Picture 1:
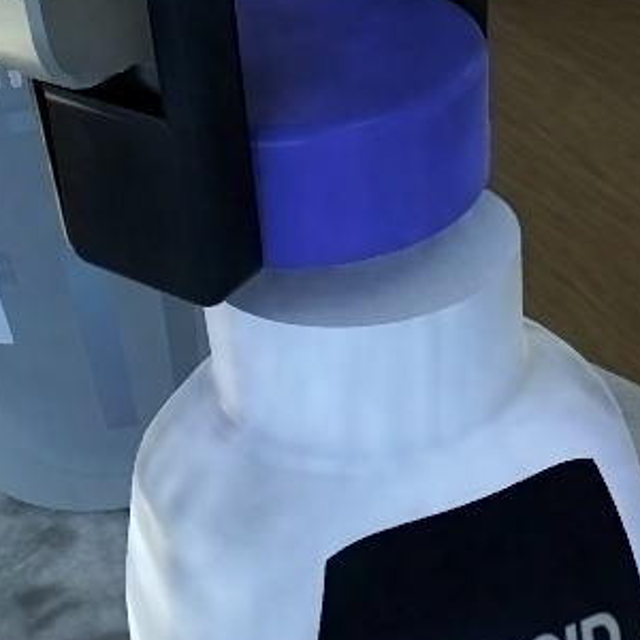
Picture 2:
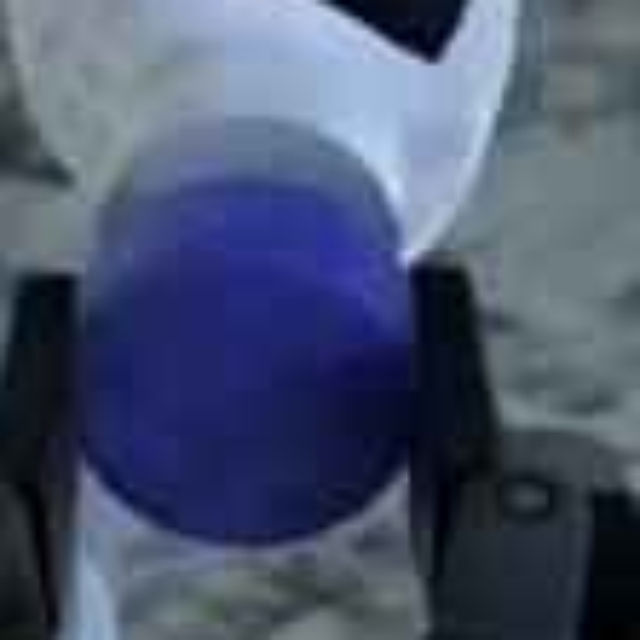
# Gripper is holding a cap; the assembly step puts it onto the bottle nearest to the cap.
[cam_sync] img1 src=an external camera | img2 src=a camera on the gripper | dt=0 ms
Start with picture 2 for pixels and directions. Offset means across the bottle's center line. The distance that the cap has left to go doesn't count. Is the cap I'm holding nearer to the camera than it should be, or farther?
It's farther than it should be.
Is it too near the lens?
No
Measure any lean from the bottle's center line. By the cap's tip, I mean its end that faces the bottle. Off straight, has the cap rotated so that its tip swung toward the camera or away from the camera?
Away from the camera
